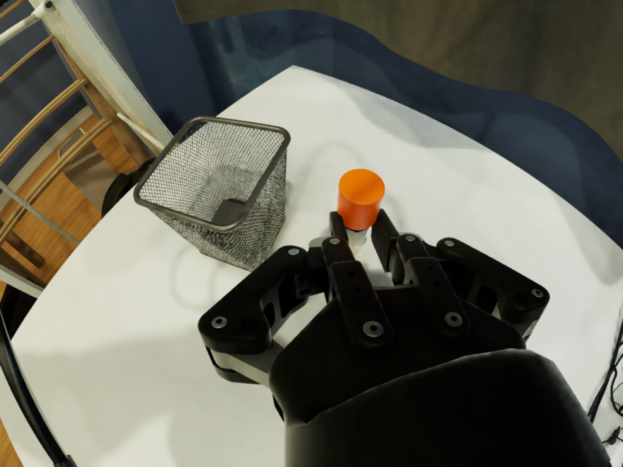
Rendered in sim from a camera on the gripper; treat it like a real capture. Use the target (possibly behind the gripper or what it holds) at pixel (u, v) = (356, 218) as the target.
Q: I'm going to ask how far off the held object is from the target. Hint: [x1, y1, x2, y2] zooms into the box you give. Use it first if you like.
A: [320, 180, 420, 280]
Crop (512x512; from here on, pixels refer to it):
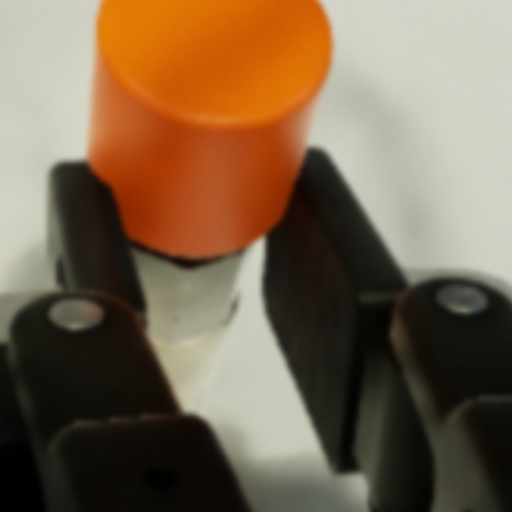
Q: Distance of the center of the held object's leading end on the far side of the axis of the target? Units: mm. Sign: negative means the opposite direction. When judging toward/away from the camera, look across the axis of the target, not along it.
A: -1.7
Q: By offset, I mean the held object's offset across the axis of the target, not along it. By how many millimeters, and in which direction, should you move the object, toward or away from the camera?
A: 1.7 mm away from the camera
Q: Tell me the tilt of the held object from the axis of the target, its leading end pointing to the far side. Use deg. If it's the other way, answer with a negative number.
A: -1
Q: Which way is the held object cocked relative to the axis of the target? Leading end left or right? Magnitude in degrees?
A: 0 degrees
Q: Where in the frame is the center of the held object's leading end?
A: (190, 170)
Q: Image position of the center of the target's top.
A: (188, 200)
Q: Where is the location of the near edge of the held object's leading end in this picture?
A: (172, 259)
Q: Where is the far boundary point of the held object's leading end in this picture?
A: (206, 88)
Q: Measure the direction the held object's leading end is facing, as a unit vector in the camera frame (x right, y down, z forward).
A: [0.03, 0.49, 0.87]
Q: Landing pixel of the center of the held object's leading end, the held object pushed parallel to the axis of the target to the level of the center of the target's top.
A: (182, 211)
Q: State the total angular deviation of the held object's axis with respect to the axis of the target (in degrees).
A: 1
